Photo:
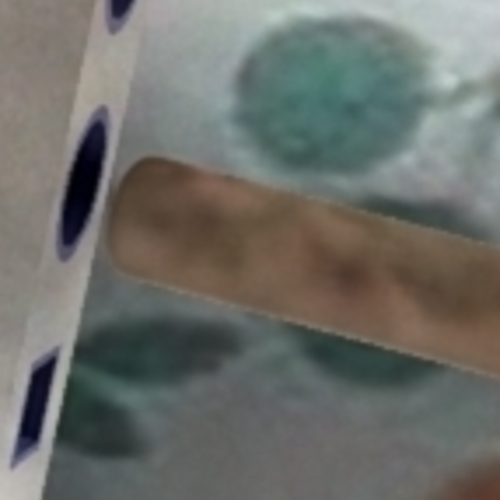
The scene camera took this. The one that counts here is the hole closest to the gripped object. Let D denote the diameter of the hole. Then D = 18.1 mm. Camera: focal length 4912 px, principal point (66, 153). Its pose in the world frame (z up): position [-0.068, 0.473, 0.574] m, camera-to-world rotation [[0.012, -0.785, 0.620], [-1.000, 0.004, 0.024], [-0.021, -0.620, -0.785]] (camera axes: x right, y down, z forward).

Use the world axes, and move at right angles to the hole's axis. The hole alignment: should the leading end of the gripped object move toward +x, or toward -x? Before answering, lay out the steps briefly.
Move toward the bottom of the picture ≈ -2.3 mm, along [-0.77, 0.26, -0.59]
Move away from the viewer ≈ 0.4 mm, along [0.56, -0.19, -0.81]
x: -2.3 × -0.77 + 0.4 × 0.56 = 2.0 mm
Answer: +x
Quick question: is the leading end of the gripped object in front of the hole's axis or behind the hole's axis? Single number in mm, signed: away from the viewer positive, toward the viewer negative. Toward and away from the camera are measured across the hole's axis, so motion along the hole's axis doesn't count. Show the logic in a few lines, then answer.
Leading end at (112, 208), hole at (83, 183)
Gap along the axis ≈ 4.9 mm
Pushed straight in, it lands at (78, 199)
Its miss has a component of 0.7 px toward the viewer
Scale that way ≈ 1.59 px/mm
Offset = 0.7 / 1.59 = 0.4 mm
Answer: -0.4
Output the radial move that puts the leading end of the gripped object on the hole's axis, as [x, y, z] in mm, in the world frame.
[2.0, -0.7, 1.0]
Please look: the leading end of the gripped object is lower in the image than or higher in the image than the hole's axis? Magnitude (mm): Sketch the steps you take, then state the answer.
Leading end at (112, 208), hole at (83, 183)
Gap along the axis ≈ 4.9 mm
Pushed straight in, it lands at (78, 199)
Its miss has a component of 16.8 px toward the bottom of the picture
Scale that way ≈ 7.3 px/mm
Offset = 16.8 / 7.3 = 2.3 mm
Answer: Lower, 2.3 mm
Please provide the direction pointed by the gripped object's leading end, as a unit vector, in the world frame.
[0.32, 0.95, 0.00]
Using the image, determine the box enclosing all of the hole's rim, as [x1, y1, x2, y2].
[61, 119, 105, 247]
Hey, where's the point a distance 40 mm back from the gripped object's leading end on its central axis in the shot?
(392, 283)
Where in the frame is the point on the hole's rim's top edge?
(100, 119)
